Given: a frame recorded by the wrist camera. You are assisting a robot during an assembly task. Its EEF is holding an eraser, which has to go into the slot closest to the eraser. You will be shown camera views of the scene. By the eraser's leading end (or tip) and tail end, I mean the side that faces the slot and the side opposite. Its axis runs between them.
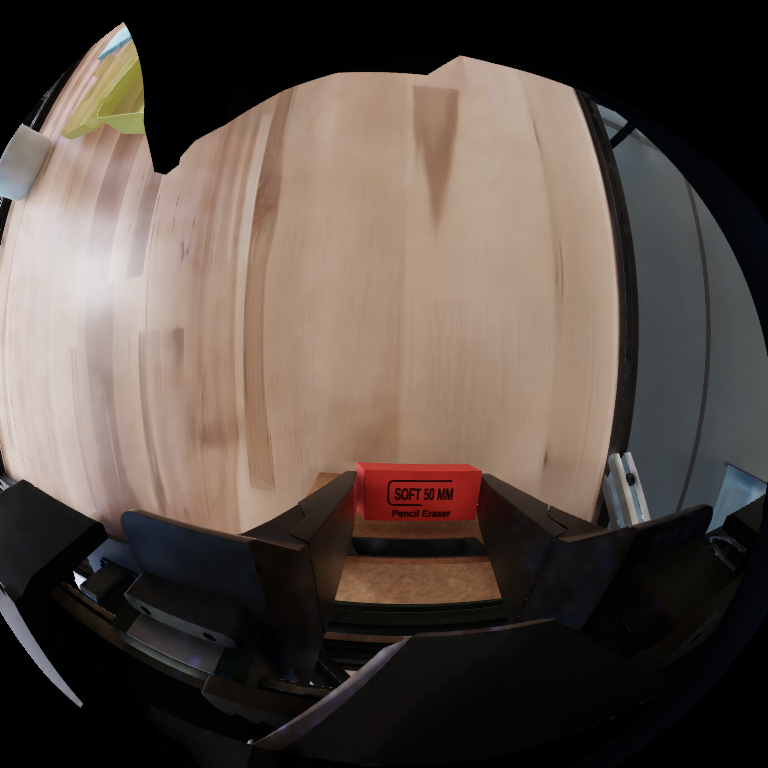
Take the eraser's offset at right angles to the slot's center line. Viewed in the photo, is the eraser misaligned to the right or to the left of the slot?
Left
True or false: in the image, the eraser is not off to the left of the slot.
False
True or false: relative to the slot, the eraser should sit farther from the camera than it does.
False
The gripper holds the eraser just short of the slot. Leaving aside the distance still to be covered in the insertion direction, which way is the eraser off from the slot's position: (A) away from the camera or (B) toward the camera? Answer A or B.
A
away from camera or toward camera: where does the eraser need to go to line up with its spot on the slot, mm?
toward camera, 8.5 mm
